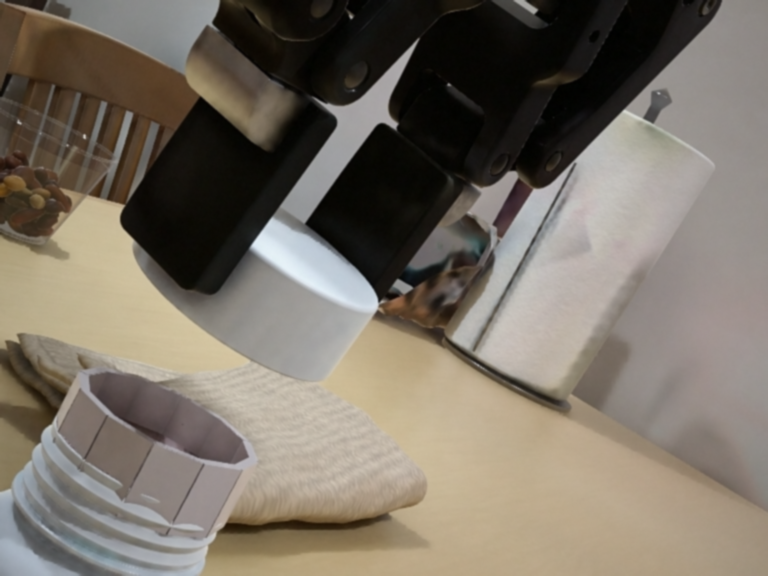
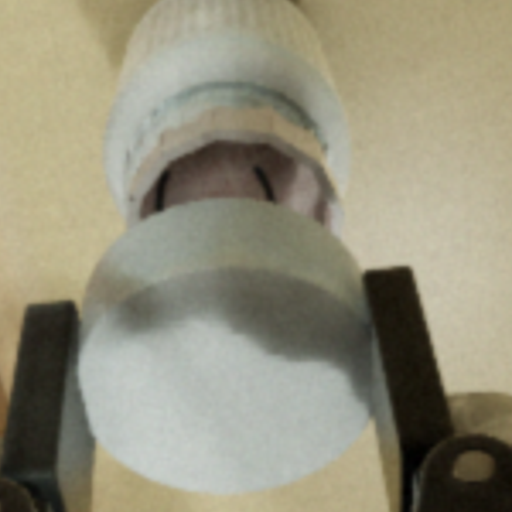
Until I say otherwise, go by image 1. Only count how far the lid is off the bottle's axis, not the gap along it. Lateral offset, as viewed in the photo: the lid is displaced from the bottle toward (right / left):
Right
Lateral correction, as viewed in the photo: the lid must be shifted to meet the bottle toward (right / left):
Left
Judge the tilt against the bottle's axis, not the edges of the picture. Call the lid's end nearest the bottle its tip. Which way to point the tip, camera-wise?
Toward the camera.
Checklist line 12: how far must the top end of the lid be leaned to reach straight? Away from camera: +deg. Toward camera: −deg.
6°
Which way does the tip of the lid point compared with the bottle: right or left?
Left
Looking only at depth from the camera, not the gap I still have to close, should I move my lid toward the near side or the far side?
Toward the far side.
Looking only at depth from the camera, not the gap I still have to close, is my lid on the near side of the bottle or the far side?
It's on the near side.
